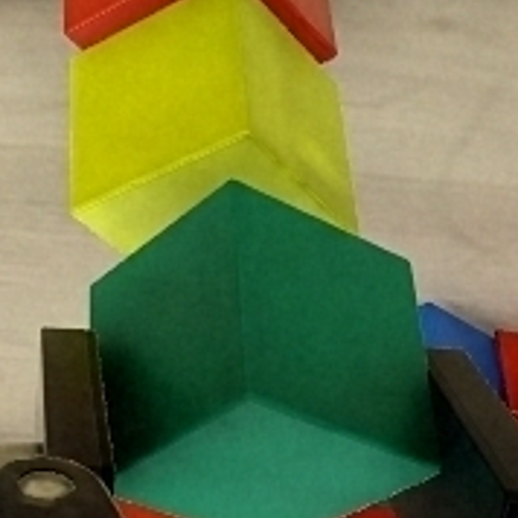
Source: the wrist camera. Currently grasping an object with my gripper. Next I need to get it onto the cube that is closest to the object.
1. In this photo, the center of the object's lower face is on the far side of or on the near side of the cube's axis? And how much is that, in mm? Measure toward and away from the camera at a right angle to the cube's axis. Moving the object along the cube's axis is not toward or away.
6.3 mm to the near side

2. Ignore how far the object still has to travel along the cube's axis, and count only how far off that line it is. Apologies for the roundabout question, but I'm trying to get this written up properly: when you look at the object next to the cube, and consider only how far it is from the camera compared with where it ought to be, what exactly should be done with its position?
Move it farther from the camera

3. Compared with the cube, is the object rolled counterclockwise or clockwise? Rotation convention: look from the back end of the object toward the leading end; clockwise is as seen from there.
Counterclockwise

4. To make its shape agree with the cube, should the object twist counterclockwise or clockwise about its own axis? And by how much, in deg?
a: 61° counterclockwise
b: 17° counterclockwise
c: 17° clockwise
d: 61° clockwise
c

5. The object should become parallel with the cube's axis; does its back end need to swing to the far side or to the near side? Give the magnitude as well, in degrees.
0°

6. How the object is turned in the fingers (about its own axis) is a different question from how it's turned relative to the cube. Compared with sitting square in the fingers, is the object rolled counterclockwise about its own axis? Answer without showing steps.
No

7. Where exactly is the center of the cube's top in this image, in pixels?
(216, 228)

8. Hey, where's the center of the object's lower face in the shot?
(246, 271)

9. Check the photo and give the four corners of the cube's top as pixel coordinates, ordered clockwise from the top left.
(65, 214), (248, 132), (364, 242), (189, 308)

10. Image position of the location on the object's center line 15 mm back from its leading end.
(254, 374)

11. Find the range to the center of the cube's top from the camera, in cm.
18.5 cm

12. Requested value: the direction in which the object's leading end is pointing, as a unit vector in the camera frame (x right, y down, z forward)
[0.03, -0.81, 0.59]

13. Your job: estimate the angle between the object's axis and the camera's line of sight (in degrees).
56

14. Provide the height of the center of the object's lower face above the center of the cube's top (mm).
11.5

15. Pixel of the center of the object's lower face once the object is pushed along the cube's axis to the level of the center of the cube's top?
(240, 199)
